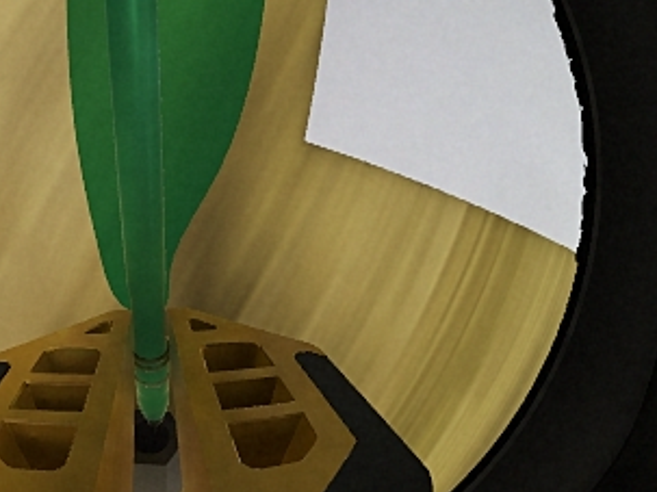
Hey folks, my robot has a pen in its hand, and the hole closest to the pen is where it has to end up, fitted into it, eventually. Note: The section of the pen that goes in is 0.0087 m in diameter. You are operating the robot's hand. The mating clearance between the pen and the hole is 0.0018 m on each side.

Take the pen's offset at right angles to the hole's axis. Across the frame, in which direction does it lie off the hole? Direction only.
right
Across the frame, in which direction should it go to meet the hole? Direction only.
left
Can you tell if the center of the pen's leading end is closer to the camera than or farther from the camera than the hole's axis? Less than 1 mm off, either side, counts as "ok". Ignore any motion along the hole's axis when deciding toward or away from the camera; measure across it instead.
Farther
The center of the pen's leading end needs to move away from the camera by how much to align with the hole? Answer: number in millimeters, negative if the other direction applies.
-3
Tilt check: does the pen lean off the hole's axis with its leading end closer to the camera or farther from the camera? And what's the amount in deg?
1 degree farther
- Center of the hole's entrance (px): (149, 436)
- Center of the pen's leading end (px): (155, 425)
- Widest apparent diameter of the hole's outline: 40 px
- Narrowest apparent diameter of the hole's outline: 34 px
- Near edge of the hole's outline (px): (151, 454)
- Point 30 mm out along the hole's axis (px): (145, 384)
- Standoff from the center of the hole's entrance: 1 mm
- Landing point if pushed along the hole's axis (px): (155, 427)
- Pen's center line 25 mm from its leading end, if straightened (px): (152, 381)
